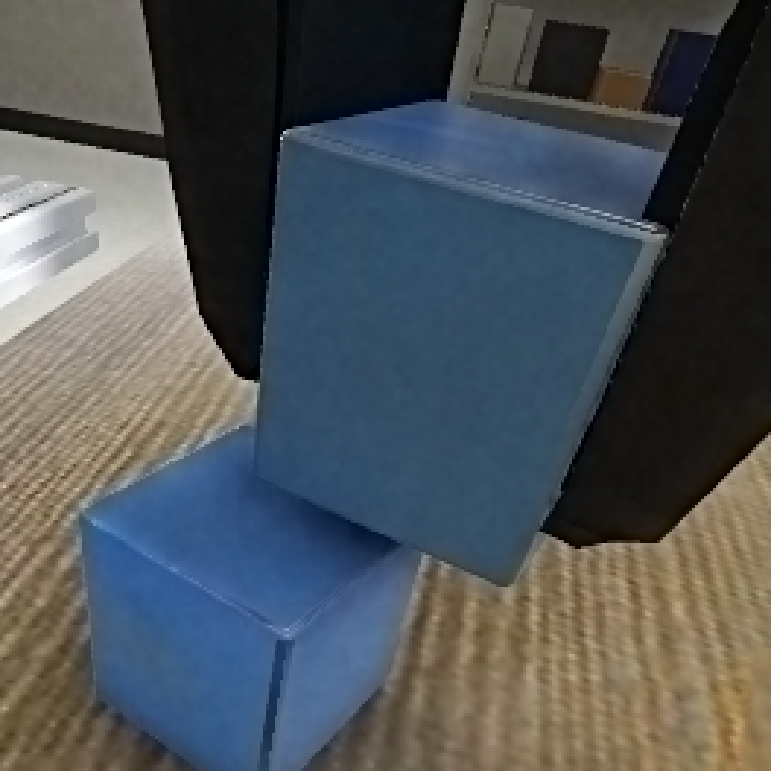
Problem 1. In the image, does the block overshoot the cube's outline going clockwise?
No.
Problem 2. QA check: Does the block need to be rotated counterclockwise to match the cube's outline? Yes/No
No
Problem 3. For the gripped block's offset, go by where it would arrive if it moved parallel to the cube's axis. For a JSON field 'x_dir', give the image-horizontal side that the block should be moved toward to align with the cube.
left
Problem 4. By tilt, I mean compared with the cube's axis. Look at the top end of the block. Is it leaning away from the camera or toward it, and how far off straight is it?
Toward the camera, 2 degrees
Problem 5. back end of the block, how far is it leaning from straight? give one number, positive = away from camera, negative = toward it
-2°
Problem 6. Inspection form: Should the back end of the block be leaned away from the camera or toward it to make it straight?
The back end should be leaned 2° away from the camera.
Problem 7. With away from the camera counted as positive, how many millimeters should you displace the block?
-5.5 mm
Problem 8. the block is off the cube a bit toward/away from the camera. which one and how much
away, 5.5 mm
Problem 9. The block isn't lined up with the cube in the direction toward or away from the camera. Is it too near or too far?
Too far
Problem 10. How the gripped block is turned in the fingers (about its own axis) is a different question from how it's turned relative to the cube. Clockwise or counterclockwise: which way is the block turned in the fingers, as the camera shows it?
counterclockwise
